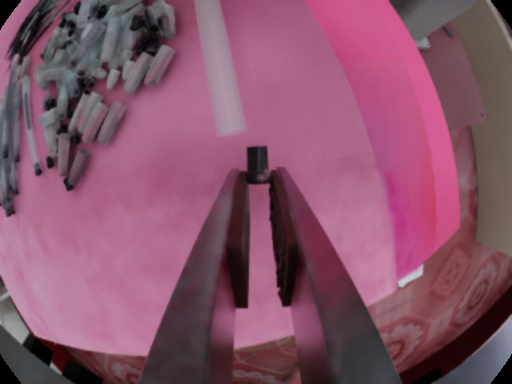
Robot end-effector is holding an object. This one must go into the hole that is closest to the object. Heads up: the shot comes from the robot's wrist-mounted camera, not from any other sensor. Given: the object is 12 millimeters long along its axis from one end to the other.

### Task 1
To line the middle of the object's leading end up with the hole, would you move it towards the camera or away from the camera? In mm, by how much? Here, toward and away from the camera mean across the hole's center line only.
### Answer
Towards, 2.6 mm

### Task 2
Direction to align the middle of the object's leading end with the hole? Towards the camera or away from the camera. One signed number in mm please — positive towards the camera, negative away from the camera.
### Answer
2.6

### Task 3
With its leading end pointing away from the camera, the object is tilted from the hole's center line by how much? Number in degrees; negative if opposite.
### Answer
0
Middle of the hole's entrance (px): [232, 132]
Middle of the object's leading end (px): [256, 147]
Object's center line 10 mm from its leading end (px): [258, 177]
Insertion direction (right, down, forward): [-0.20, -0.97, -0.16]
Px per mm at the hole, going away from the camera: 0.5

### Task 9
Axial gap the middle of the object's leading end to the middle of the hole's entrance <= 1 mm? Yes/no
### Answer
No
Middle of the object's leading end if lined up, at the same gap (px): [235, 151]
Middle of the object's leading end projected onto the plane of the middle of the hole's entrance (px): [253, 129]
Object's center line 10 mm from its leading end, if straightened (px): [262, 176]
